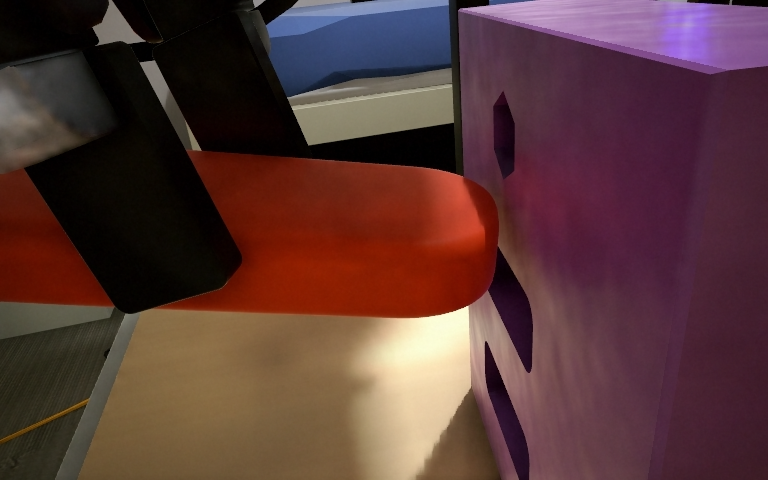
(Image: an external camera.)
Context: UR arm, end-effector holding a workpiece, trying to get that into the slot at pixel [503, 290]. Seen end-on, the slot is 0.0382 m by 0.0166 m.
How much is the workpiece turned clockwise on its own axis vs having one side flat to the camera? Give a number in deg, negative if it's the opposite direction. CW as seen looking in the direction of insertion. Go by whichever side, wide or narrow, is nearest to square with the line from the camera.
29
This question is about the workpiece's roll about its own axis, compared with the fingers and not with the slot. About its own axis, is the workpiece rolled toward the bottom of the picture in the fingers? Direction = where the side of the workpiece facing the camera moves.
Yes
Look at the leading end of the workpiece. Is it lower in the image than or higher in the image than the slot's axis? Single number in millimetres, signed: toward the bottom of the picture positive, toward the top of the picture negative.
-10.2
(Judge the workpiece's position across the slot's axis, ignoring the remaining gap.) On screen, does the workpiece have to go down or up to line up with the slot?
Down
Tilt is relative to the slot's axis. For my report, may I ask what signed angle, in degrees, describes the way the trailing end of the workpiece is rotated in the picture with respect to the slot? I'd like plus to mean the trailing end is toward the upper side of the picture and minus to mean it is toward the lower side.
+10°
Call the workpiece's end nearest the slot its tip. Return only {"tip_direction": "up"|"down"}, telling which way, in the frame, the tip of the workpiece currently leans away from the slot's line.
{"tip_direction": "down"}
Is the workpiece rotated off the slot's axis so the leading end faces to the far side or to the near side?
Near side
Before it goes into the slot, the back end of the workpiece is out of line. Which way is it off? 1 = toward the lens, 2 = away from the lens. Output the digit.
2
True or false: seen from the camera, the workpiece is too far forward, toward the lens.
True
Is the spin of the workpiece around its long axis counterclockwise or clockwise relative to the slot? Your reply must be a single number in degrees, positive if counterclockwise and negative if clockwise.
-4
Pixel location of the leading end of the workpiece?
[496, 239]
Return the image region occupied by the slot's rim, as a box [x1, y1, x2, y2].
[482, 225, 532, 372]
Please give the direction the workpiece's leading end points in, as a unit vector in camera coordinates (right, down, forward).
[0.99, 0.06, -0.10]
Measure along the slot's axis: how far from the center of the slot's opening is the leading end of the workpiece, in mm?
2.3 mm
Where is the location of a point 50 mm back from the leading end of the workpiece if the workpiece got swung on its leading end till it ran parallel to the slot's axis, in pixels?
[233, 270]
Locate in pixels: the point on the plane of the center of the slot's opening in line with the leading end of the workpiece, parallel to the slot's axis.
[508, 238]
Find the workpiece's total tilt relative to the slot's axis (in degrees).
12°
